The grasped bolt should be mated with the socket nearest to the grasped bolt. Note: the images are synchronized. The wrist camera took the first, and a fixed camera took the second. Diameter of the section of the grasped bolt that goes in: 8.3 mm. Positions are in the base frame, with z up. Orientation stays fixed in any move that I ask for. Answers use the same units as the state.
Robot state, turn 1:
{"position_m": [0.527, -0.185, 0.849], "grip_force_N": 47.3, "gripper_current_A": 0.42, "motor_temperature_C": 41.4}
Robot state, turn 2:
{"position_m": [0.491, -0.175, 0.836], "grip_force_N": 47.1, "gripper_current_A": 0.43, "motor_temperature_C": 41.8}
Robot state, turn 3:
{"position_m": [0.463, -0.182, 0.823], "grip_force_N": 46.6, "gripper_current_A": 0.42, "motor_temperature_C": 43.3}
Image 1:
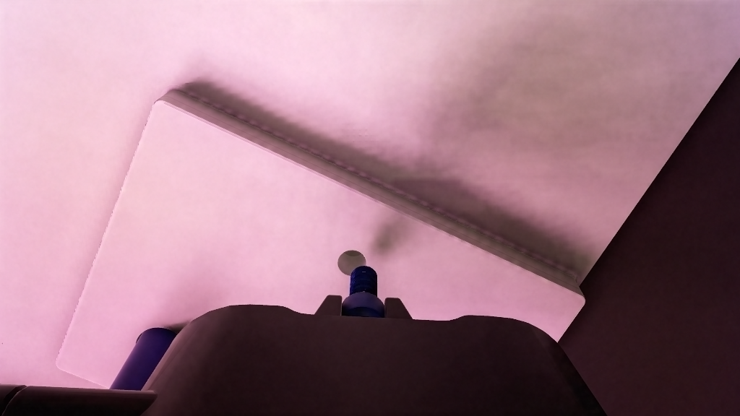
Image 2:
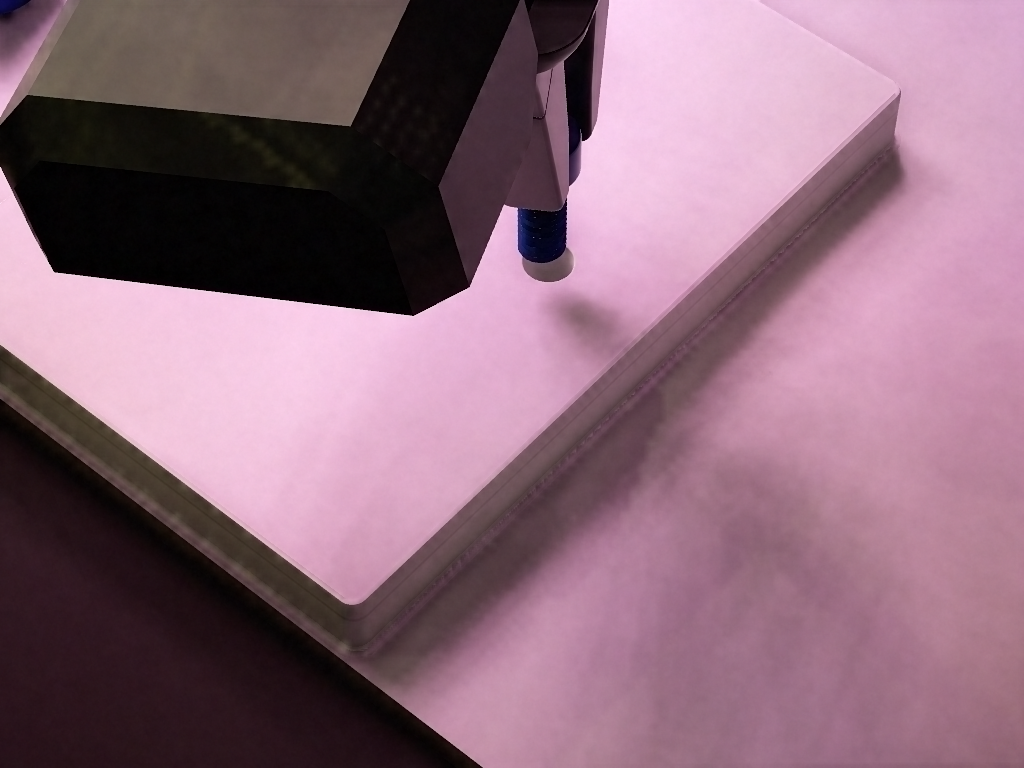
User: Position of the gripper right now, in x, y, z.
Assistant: [0.463, -0.182, 0.823]
